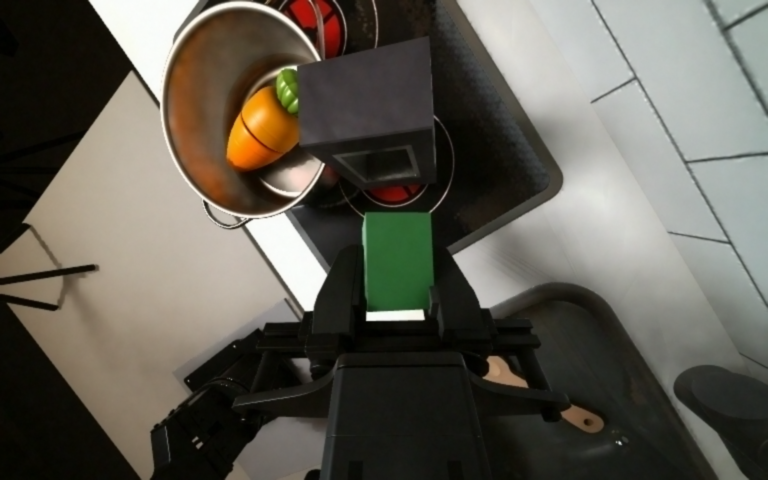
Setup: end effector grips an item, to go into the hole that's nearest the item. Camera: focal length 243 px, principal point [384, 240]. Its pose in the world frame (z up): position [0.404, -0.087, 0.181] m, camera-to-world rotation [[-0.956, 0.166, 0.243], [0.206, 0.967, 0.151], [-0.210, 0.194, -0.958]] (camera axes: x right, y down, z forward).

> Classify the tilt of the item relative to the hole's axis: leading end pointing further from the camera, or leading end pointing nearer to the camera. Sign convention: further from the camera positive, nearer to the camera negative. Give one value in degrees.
+5
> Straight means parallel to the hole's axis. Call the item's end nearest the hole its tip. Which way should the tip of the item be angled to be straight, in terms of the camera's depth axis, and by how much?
Toward the camera, 5°
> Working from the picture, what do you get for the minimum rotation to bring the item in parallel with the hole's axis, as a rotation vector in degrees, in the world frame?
[-5, 1, 0]
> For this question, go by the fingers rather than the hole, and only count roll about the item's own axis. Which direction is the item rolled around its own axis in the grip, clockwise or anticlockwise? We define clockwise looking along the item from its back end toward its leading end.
clockwise
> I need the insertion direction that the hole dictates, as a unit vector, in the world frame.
[-0.12, -0.97, -0.22]
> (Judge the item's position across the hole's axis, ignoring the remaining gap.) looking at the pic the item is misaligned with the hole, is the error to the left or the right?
to the right
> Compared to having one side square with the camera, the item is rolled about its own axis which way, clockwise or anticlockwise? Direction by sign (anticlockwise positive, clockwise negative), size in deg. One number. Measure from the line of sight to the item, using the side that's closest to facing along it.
-9
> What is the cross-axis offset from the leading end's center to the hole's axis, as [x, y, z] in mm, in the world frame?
[3.2, -0.4, 0.0]
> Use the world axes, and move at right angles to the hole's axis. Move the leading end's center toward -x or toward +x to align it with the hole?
+x
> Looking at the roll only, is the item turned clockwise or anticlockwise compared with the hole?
clockwise
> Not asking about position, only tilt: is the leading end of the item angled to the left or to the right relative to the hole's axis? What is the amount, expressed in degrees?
1° right
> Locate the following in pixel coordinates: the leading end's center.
[391, 221]
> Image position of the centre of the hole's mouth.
[383, 167]
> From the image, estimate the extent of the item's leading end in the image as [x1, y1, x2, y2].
[362, 212, 431, 227]
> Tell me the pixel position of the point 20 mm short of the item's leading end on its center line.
[392, 264]
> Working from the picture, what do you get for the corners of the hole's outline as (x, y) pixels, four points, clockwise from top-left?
[340, 157], [406, 148], [416, 175], [367, 180]
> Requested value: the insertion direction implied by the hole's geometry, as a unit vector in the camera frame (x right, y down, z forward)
[-0.04, -1.00, 0.03]
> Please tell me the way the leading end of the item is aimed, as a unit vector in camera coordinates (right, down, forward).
[-0.02, -0.99, 0.11]
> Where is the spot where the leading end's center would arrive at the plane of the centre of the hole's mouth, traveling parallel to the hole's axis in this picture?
[389, 167]
